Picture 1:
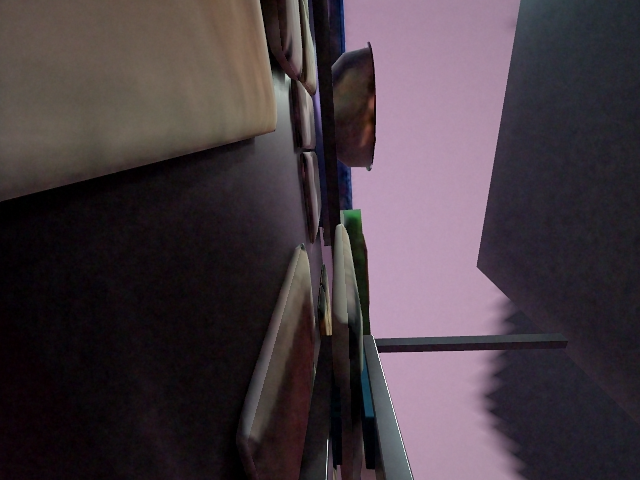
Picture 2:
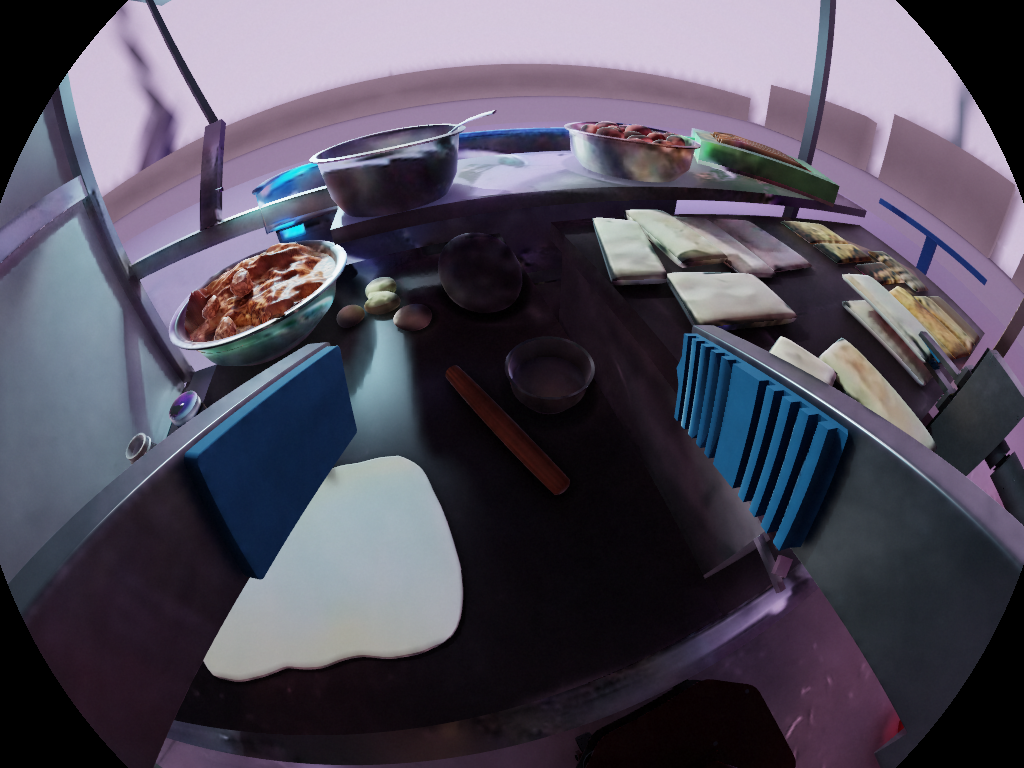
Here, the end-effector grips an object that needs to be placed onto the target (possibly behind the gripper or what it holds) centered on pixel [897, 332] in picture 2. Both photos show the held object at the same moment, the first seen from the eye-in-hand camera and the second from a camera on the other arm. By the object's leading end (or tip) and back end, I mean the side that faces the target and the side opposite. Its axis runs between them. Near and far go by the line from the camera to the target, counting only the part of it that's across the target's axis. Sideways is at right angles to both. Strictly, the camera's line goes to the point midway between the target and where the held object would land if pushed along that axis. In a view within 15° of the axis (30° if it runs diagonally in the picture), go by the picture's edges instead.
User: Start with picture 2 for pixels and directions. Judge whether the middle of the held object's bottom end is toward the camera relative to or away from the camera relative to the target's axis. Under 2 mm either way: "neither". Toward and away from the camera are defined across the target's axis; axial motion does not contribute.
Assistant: Toward

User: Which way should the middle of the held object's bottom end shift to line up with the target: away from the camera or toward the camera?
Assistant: Away

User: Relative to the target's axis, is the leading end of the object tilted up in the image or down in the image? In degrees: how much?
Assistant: 0.5° up

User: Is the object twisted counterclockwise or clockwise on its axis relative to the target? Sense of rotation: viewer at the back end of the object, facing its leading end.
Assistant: Clockwise

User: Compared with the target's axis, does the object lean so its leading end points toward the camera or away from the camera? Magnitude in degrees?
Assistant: 1.1° toward

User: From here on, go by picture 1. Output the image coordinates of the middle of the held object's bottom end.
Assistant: (335, 309)

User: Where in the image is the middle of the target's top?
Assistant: (306, 353)

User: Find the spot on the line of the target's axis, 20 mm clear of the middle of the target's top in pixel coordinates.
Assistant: (334, 352)

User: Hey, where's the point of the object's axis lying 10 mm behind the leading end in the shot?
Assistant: (349, 308)

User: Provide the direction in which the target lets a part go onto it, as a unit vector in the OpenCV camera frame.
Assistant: [-0.99, 0.06, 0.08]

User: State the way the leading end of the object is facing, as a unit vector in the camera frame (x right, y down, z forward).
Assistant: [-1.00, 0.04, 0.08]

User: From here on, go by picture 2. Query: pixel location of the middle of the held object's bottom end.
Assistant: (892, 316)

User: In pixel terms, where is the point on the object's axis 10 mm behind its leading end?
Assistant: (896, 311)

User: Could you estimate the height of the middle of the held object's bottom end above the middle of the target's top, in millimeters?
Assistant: 23

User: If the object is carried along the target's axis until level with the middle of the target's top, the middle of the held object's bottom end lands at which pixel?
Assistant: (885, 329)

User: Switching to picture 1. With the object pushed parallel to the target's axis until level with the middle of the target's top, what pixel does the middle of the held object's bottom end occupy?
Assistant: (303, 310)

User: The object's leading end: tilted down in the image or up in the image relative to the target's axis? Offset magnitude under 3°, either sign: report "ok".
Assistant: ok

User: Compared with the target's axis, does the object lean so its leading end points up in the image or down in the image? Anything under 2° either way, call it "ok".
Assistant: ok
